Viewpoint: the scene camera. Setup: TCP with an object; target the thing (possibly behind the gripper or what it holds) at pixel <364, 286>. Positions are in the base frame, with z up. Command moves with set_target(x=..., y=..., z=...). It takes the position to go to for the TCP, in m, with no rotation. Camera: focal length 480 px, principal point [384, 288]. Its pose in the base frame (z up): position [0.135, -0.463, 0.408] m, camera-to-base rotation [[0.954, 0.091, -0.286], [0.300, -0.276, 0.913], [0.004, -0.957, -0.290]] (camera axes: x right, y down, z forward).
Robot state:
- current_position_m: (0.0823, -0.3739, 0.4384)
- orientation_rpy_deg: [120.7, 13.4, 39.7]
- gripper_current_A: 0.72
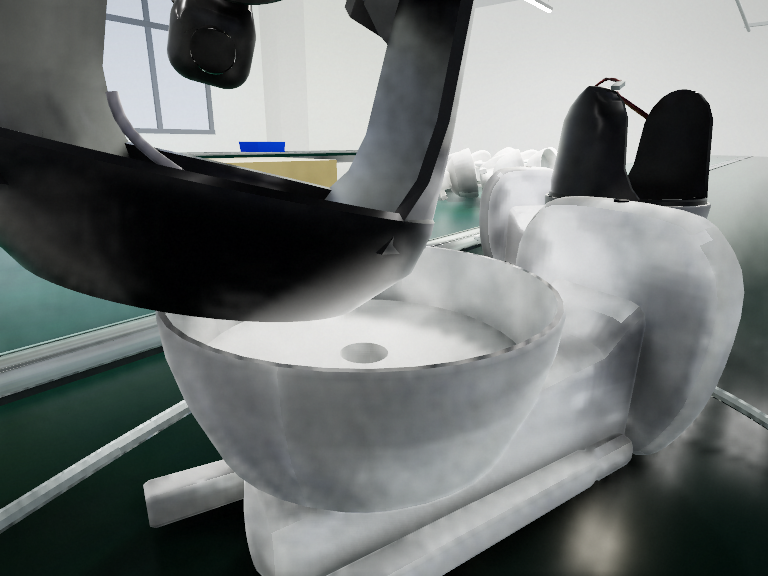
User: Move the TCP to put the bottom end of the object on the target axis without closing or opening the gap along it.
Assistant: set_target(x=0.1086, y=-0.3521, z=0.4384)

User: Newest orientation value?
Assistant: [120.7, 13.4, 39.7]

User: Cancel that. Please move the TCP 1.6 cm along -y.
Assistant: set_target(x=0.0823, y=-0.3899, z=0.4384)
